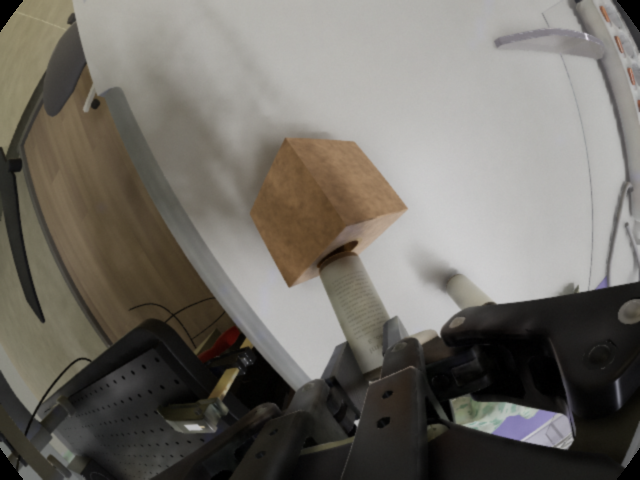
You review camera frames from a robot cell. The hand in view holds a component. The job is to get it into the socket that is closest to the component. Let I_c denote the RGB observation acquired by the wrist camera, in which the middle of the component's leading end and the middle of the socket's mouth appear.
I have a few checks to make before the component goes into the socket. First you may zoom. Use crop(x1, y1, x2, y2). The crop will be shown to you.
crop(260, 210, 430, 380)
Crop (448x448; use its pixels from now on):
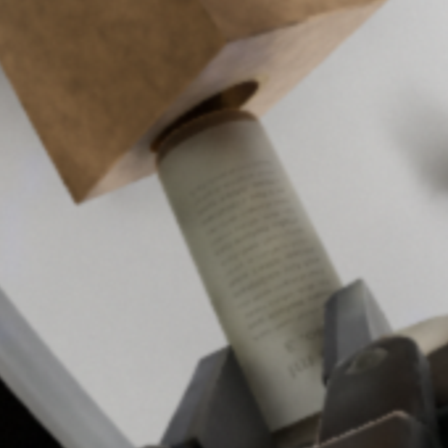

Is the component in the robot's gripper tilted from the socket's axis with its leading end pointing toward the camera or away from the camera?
away

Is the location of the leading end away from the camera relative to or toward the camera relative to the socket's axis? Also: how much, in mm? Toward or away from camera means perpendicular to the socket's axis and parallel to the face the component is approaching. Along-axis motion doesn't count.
Can't tell exactly from this view: somewhere between 5.0 mm toward and 7.0 mm away. I'd look again from closer, or from another side.

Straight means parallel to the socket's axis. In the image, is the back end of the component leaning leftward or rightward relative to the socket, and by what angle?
Leftward, 6°

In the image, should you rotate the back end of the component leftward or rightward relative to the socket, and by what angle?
Rightward, 6°
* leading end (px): (204, 139)
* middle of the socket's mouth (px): (205, 117)
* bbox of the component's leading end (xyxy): [151, 105, 256, 169]
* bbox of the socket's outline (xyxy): [149, 80, 259, 152]
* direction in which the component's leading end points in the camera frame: [-0.35, -0.78, 0.51]
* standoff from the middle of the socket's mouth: 3.9 mm
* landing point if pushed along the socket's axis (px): (195, 123)
